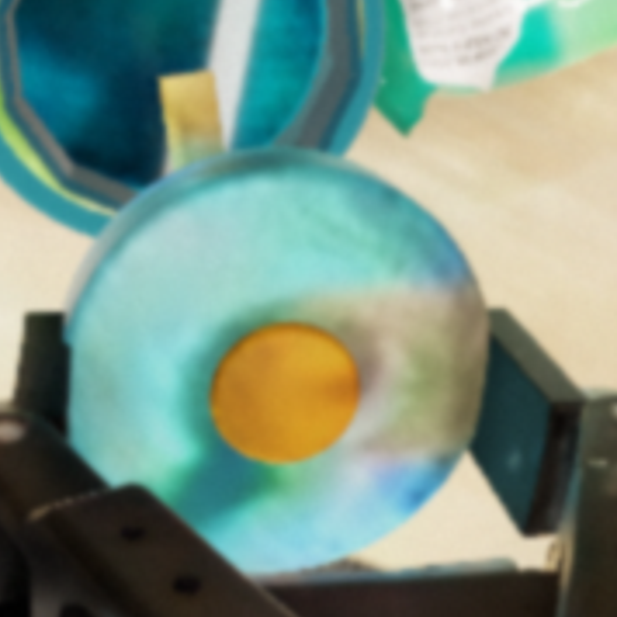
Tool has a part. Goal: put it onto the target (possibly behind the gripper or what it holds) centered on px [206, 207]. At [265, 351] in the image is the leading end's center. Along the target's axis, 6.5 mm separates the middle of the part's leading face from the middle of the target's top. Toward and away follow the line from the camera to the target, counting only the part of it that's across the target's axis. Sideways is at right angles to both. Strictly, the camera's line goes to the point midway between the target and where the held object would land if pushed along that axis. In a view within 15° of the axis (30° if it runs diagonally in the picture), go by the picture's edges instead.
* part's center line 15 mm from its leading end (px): [282, 385]
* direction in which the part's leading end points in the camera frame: [0.01, -0.21, 0.98]
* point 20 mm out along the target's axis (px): [220, 239]
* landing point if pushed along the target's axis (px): [260, 337]
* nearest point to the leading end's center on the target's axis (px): [210, 217]
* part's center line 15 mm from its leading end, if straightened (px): [280, 387]
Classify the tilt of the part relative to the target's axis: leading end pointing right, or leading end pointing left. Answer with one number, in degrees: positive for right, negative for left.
-1.5
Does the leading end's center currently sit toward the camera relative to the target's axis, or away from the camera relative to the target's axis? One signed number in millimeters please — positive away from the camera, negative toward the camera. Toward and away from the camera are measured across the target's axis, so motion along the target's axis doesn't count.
+25.0
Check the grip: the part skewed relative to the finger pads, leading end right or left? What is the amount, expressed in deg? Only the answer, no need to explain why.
0.4° left
